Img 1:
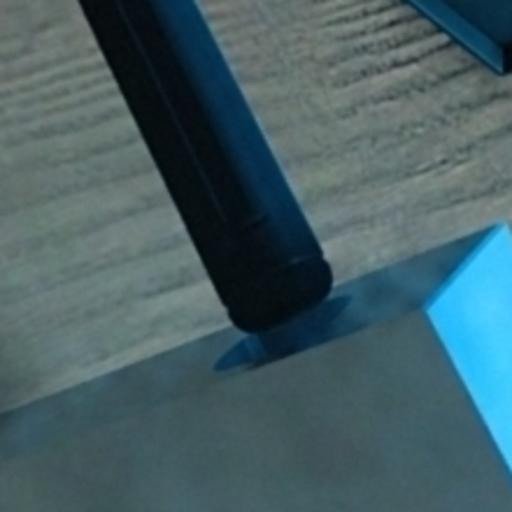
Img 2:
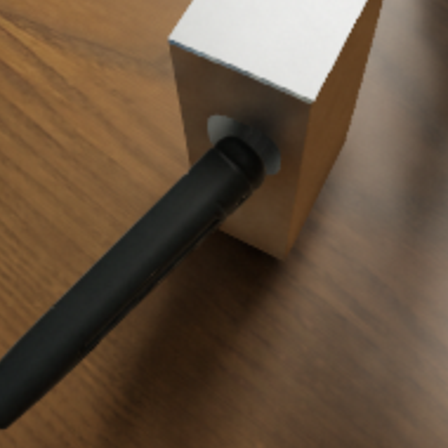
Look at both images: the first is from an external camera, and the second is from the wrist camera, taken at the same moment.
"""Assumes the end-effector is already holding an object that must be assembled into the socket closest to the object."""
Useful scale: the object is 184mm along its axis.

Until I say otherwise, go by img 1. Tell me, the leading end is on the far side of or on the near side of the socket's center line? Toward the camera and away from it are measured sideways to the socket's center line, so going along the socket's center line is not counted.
near side
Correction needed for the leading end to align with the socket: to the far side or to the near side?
far side
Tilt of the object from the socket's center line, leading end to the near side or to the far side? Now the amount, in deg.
near side, 21°
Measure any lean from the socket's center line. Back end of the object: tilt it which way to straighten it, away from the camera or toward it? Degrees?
Toward the camera, 21°
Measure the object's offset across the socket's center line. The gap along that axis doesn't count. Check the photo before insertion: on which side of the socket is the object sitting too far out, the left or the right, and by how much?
The right, 2.3 mm
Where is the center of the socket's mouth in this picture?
(282, 333)
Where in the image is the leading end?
(293, 319)
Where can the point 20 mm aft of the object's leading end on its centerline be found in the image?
(231, 196)
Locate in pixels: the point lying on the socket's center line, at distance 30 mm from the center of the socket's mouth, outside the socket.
(183, 151)
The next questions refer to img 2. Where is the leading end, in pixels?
(253, 150)
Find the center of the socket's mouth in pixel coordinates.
(243, 146)
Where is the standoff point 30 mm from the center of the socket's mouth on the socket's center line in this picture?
(178, 261)
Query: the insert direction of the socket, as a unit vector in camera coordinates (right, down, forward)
[0.49, -0.85, 0.20]
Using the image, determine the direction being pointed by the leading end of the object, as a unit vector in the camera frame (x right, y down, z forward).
[0.71, -0.70, -0.05]
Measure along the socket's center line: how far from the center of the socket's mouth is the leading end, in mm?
2.1 mm
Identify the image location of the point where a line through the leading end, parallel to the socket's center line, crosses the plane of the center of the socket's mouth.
(257, 142)
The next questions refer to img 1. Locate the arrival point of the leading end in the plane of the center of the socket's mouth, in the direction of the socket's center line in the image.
(300, 332)
